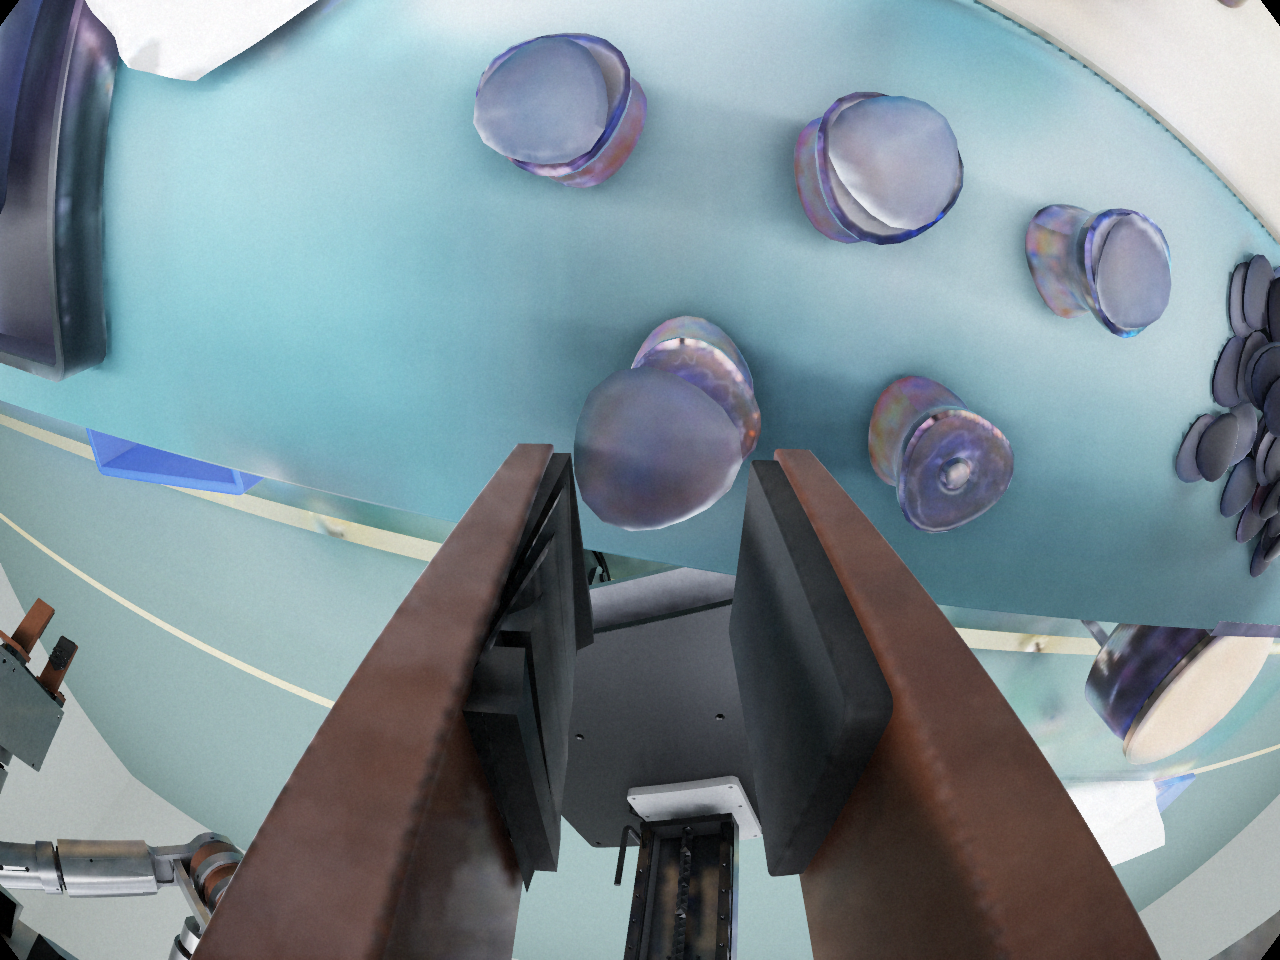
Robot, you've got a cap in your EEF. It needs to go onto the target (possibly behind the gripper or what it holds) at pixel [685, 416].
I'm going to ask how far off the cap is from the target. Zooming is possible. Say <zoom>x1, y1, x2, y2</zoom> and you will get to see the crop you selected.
<zoom>430, 200, 810, 580</zoom>
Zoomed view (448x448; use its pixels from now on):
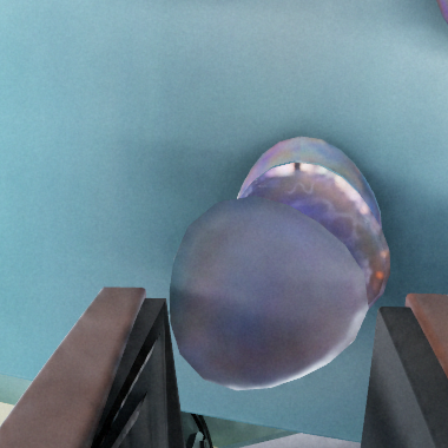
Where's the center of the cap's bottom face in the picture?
x=263, y=296
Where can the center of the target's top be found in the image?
x=301, y=255
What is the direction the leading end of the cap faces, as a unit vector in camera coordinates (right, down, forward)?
[0.00, -0.33, 0.94]
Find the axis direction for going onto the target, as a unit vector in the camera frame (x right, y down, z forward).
[0.11, -0.44, 0.89]
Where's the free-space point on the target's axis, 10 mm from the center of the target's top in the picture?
x=298, y=284
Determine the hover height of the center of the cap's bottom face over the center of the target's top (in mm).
19.6
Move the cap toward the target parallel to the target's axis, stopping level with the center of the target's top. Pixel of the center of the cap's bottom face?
x=276, y=236
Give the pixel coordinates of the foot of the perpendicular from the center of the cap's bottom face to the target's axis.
x=294, y=319
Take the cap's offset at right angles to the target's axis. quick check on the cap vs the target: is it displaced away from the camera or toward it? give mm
toward the camera, 2.0 mm
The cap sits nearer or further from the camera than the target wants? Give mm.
Nearer, 2.0 mm.
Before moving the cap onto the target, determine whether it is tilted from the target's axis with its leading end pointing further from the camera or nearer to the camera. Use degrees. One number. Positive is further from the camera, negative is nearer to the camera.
8
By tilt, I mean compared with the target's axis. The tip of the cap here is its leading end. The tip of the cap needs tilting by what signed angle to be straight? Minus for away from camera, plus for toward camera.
+8°
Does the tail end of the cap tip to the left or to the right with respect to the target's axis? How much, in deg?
5° right
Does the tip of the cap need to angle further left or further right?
Further right
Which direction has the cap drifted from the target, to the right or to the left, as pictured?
It has drifted to the left.
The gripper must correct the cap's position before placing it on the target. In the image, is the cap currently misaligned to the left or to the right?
To the left
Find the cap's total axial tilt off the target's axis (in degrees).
9
